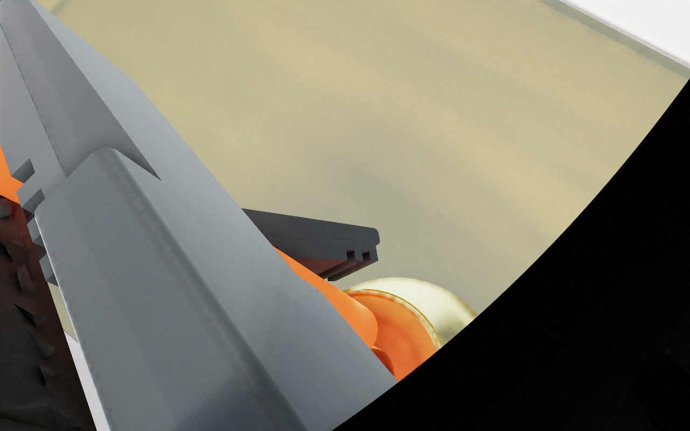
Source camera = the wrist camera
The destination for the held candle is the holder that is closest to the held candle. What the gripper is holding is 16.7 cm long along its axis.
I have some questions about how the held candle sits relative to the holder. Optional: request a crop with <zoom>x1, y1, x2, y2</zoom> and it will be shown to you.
<zoom>210, 131, 510, 431</zoom>
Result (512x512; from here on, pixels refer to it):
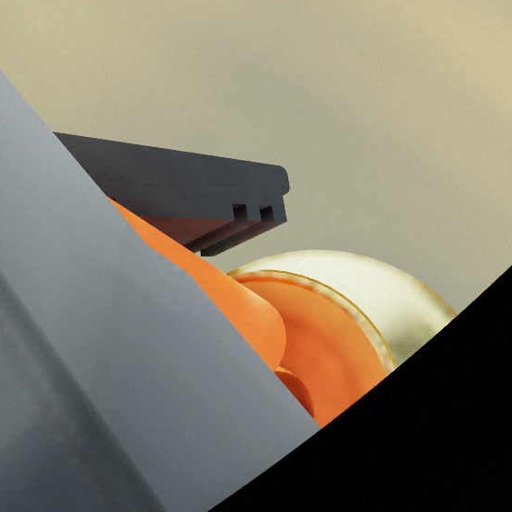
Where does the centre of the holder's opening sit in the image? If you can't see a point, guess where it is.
[258, 411]
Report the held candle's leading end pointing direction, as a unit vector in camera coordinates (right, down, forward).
[0.43, 0.38, 0.82]
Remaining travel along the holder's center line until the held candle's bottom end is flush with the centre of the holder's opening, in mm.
Hard to tell when looking along the axis: probably 0 to 6 mm. A look from the side would help.
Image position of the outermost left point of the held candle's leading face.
[202, 348]
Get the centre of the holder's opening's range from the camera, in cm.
14.3 cm
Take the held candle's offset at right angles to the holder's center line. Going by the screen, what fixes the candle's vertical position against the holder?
Bring it lower
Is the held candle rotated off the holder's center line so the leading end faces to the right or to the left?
right
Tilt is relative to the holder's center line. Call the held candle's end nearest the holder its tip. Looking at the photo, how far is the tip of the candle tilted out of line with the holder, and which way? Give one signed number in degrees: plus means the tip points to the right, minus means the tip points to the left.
16°
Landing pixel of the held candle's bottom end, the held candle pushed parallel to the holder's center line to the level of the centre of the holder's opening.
[247, 346]
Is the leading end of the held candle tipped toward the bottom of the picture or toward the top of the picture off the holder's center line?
down
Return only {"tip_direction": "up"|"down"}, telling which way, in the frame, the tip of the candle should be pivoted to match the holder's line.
{"tip_direction": "up"}
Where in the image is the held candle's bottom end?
[245, 344]
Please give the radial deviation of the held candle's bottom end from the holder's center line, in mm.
8 mm
